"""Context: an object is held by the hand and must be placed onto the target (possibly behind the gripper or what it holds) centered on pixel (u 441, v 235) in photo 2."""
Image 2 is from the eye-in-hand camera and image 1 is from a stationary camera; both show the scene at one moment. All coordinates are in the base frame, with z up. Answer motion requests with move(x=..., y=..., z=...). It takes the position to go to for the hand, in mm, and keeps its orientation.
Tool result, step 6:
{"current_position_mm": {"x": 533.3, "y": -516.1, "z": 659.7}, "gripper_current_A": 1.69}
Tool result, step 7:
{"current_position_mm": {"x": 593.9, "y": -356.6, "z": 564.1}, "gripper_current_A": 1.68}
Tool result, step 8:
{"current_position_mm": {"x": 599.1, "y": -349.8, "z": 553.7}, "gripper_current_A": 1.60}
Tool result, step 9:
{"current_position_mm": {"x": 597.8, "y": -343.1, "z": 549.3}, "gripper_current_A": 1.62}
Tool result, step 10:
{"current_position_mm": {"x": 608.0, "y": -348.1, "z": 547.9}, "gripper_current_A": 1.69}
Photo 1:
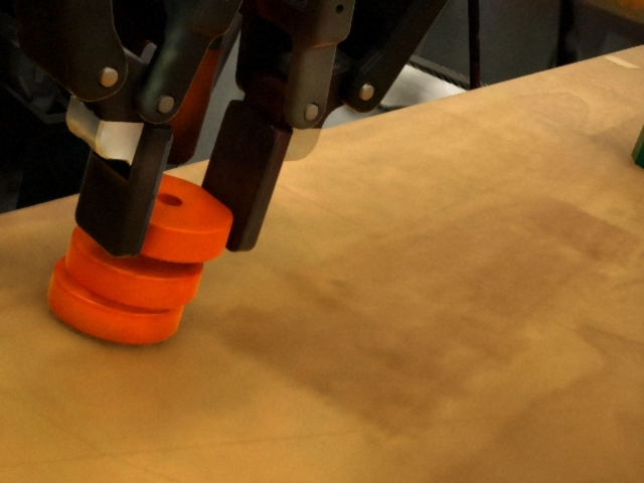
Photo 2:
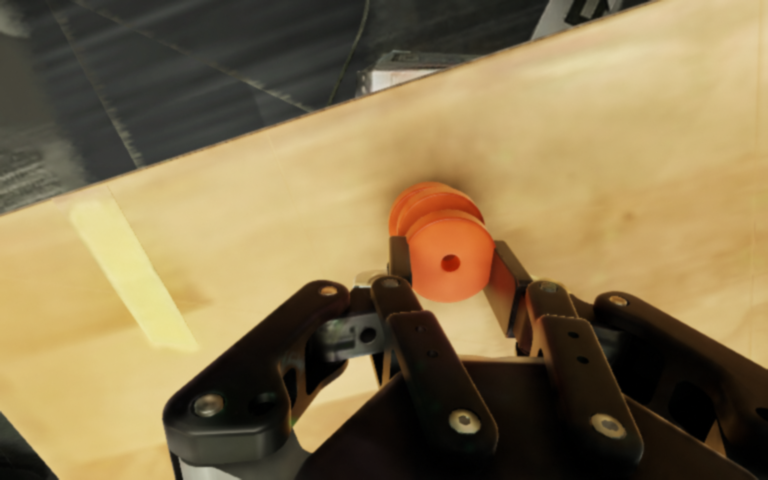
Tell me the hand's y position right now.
-348.1
